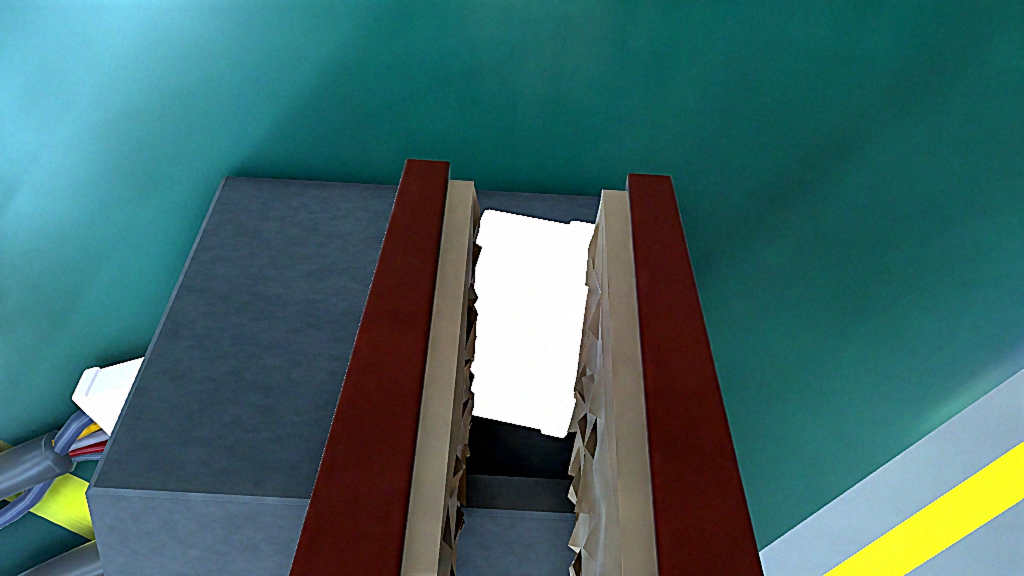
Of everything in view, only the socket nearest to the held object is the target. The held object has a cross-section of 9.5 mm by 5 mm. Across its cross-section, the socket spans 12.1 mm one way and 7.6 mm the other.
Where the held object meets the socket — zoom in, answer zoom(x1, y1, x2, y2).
zoom(280, 106, 750, 576)
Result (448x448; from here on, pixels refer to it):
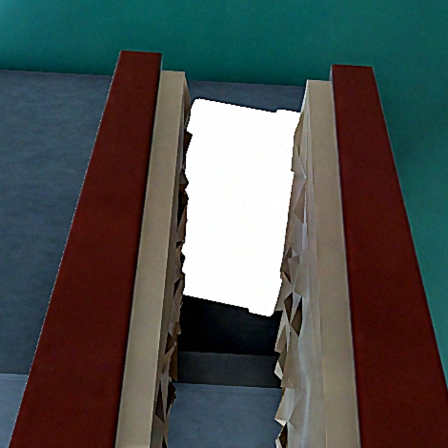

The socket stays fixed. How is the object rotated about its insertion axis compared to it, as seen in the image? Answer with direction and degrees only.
clockwise 11 degrees

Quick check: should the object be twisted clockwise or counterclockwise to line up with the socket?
counterclockwise

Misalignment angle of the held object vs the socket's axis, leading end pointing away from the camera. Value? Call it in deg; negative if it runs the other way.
4

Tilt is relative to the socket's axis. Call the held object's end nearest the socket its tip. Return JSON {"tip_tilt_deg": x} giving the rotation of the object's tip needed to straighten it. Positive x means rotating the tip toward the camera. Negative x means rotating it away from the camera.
{"tip_tilt_deg": 4}

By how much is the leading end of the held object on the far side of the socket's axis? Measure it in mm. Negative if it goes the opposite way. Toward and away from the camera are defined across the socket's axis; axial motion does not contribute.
4.4

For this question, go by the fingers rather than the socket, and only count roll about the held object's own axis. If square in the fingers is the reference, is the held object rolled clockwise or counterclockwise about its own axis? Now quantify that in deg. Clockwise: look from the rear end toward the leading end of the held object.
clockwise, 11°

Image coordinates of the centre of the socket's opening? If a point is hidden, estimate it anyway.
(221,323)

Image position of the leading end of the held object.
(228,289)

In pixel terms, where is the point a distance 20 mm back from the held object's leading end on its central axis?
(243,123)

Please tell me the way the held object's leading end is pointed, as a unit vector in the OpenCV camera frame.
[-0.06, 0.76, 0.65]

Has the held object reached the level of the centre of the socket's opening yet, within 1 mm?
yes

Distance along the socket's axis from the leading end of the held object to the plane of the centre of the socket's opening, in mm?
0.3 mm

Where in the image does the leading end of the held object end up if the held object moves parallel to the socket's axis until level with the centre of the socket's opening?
(228,291)

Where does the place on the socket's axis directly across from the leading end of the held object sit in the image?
(221,320)

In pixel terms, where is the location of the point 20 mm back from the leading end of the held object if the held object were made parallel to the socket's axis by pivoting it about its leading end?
(240,112)

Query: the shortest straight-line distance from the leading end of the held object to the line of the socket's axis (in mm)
4.4 mm
